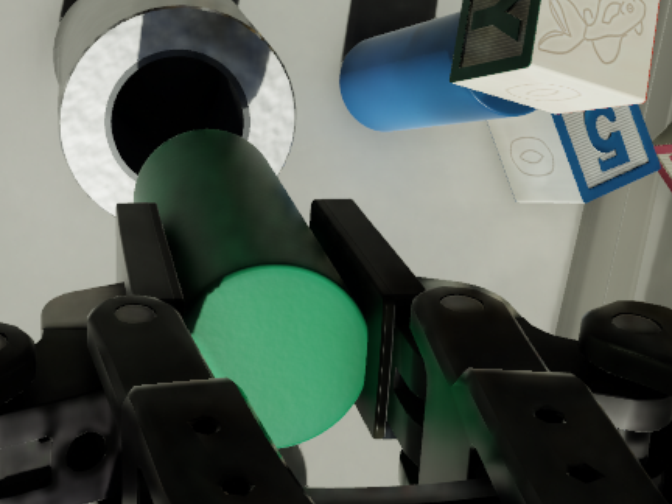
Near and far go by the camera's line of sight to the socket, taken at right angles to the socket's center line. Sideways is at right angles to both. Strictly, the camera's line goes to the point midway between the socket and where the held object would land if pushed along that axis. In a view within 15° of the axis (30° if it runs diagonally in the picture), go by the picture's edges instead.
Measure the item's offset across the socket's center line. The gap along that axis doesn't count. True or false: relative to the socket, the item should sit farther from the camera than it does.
False
